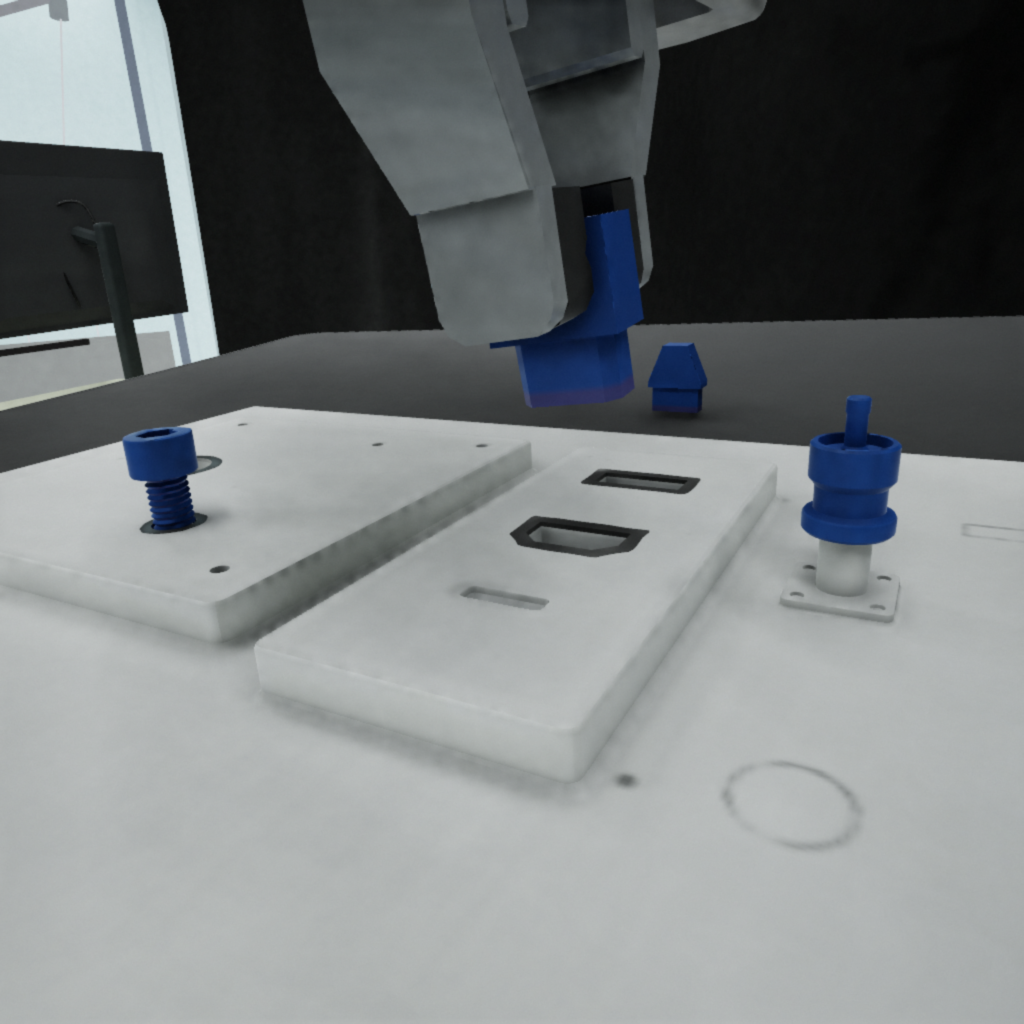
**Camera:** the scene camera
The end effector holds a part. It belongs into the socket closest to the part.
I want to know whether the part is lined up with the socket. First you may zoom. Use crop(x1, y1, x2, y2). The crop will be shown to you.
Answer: crop(390, 260, 810, 680)
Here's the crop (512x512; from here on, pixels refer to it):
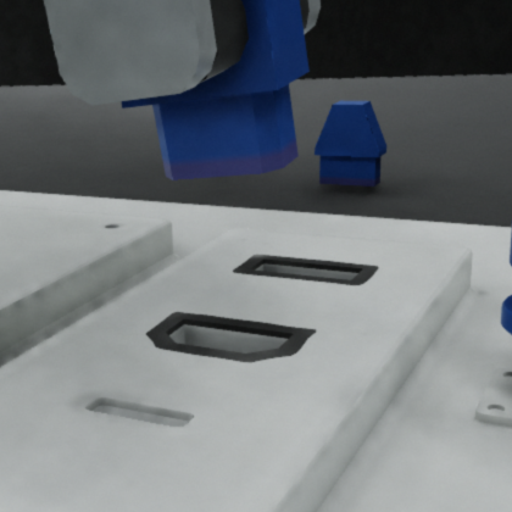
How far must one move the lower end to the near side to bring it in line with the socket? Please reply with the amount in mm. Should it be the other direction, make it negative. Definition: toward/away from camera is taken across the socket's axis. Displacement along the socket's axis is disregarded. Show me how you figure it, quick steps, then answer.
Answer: Lower end at (228, 168), socket at (224, 336)
Gap along the axis ≈ 27.2 mm
Pushed straight in, it lands at (232, 360)
Its miss has a component of 23.4 px to the near side
Scale that way ≈ 2.52 px/mm
Offset = 23.4 / 2.52 = 9.3 mm
Answer: -9.3
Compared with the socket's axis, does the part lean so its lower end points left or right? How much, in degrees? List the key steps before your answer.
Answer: Lower end at (228, 168)
10 mm back along its center line: (216, 93)
If it were straight, that would be at (226, 91)
The difference has a component of 10.9 px left
At about 7.81 px/mm, that's 10.9 / 7.81 = 1.4 mm
Its tail end leans asin(1.4 / 10) = 8° that way, so its lower end points right
Answer: 8 deg right
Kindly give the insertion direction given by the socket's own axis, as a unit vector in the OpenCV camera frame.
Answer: [0.05, 0.94, 0.32]
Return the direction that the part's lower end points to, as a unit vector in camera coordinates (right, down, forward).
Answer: [0.19, 0.92, 0.34]
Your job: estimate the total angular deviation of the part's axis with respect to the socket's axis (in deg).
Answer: 8
